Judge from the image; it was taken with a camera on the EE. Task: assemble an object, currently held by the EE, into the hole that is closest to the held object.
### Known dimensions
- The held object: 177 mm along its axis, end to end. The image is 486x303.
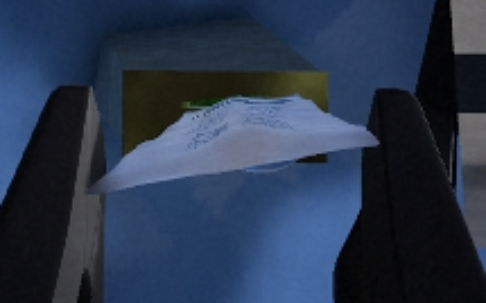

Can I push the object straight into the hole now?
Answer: Yes. It's lined up and straight, so slide it straight in.
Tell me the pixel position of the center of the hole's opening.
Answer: [243, 102]
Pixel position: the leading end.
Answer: [242, 103]
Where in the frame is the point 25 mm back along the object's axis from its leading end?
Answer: [242, 107]
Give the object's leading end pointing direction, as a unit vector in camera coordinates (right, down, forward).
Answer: [0.06, -0.04, 1.00]
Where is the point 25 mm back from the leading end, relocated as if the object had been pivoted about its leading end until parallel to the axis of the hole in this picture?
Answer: [244, 107]
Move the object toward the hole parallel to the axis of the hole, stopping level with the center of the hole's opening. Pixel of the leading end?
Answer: [241, 101]
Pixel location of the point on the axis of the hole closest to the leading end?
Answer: [245, 105]
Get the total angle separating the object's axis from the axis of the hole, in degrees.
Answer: 0.9°
